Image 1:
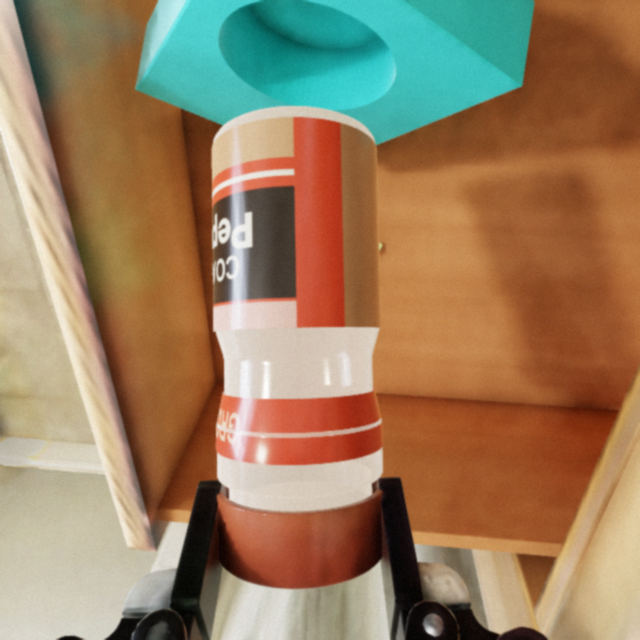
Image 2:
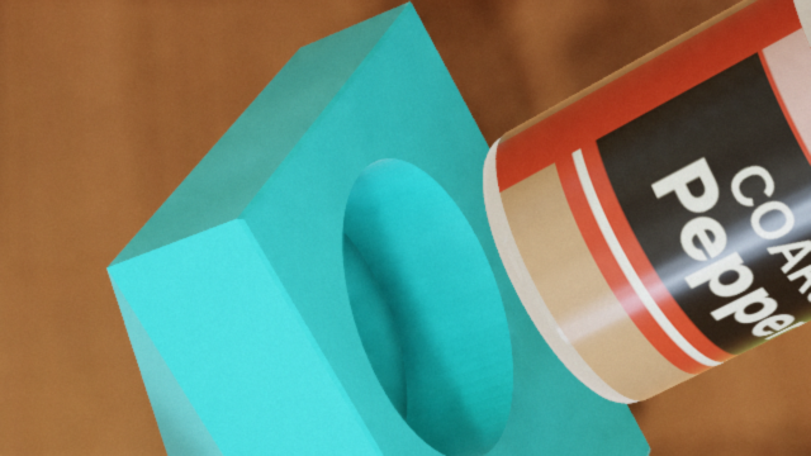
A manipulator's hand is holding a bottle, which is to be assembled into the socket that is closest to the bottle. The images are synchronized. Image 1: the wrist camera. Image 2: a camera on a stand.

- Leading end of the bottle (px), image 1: (294, 141)
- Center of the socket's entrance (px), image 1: (307, 64)
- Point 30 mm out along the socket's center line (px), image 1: (292, 154)
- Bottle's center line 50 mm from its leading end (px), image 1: (297, 293)
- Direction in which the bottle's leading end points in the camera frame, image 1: [-0.02, -1.00, 0.05]
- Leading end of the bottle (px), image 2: (556, 275)
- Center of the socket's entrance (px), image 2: (432, 307)
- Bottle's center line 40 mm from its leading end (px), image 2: (754, 172)
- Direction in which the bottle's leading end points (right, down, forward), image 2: [-0.81, 0.45, 0.37]
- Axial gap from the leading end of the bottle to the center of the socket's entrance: 24.8 mm
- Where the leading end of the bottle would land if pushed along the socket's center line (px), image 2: (439, 313)
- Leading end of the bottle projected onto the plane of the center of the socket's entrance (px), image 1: (306, 68)

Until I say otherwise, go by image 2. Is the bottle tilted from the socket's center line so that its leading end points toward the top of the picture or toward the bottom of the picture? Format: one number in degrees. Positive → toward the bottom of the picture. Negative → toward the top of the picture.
9

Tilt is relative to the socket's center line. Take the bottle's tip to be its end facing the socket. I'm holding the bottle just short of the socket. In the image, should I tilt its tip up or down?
Up

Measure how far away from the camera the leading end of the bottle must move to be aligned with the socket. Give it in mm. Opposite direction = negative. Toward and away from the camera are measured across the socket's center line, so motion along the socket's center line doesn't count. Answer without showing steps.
-1.9

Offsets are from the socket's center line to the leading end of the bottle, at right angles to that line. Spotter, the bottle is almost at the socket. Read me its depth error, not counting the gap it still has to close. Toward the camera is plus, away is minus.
-1.9 mm

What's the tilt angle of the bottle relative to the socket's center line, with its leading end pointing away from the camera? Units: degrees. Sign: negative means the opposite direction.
-5

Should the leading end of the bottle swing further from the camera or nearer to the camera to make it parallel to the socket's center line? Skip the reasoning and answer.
Further

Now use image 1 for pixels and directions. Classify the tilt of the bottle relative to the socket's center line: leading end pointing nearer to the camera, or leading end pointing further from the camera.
Further
